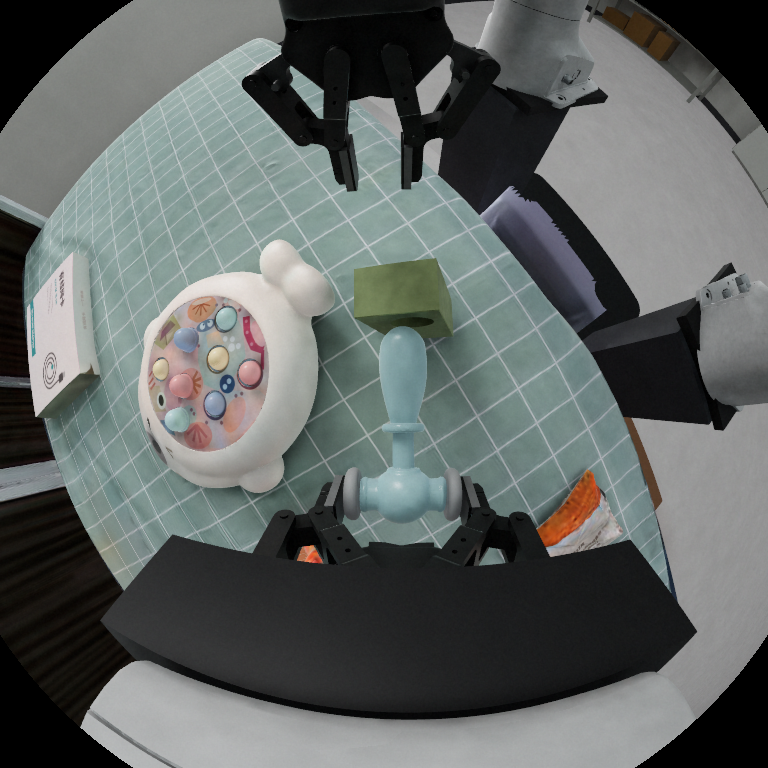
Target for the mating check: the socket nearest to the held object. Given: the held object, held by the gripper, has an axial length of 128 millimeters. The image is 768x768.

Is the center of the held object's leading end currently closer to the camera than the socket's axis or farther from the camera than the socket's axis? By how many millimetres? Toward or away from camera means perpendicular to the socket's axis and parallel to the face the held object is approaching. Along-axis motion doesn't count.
Unclear from this view: probably between 17.0 mm closer and 3.0 mm closer. I'd look again from closer, or from another side.
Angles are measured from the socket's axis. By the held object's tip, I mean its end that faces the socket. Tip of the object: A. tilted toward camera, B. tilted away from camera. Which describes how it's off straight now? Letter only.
B
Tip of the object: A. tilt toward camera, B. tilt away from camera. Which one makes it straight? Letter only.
A
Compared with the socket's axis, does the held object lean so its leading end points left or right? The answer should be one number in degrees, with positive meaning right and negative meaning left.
1
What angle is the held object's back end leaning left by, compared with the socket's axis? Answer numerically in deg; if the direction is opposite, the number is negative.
1
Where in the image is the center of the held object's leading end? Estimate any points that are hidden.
(402, 327)
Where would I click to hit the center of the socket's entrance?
(411, 322)
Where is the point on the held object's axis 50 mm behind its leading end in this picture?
(402, 402)
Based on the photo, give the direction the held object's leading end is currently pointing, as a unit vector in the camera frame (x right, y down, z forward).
[0.01, -0.99, 0.14]
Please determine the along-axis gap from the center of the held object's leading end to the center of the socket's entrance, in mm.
4.6 mm
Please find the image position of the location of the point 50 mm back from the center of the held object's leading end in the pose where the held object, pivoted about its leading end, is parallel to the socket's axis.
(404, 402)
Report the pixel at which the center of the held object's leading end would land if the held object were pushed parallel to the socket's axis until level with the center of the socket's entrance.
(402, 320)
